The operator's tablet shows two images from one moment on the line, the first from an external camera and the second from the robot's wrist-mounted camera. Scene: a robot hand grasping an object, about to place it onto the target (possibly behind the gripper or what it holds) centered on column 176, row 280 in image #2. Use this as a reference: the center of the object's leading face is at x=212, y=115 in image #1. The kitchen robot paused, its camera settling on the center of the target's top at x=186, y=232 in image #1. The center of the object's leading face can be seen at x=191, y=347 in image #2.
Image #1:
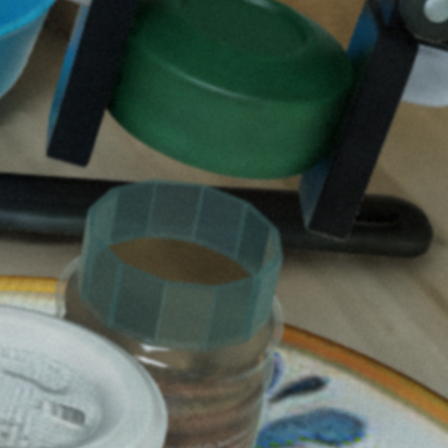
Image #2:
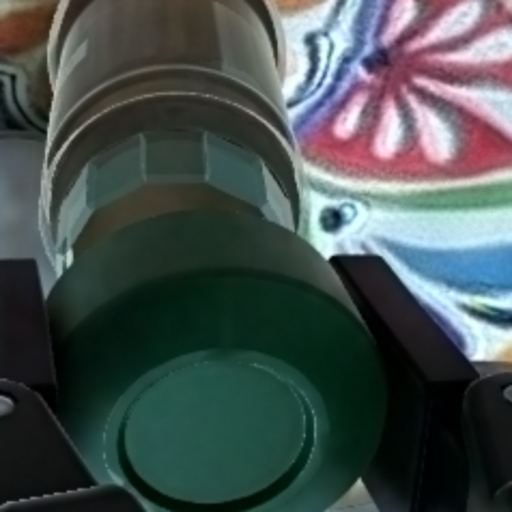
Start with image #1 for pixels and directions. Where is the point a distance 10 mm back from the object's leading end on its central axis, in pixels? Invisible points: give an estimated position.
x=229, y=65
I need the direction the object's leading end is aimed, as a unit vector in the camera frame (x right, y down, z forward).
[-0.29, 0.80, 0.52]
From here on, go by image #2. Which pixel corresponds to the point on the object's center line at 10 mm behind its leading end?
x=204, y=395
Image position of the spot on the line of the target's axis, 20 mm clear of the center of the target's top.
x=182, y=366
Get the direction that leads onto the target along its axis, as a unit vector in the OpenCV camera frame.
[0.11, -0.51, 0.85]
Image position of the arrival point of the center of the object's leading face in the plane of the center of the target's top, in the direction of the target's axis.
x=184, y=255
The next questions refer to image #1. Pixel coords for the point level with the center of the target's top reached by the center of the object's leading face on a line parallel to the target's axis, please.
x=191, y=220
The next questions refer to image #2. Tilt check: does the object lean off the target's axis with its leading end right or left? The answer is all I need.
Left
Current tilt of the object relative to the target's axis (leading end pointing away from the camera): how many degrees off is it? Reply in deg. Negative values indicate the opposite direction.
+1
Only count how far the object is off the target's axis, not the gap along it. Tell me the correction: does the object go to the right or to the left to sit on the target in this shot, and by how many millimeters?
To the left, 1.3 millimeters
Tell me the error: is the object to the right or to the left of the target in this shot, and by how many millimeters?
To the right, 1.3 millimeters
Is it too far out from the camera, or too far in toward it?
Too far in toward the camera, 4.0 mm.
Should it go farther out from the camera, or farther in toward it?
Farther out from the camera, 4.0 mm.
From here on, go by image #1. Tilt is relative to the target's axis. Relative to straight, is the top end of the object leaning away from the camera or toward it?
It leans 3 degrees away from the camera.
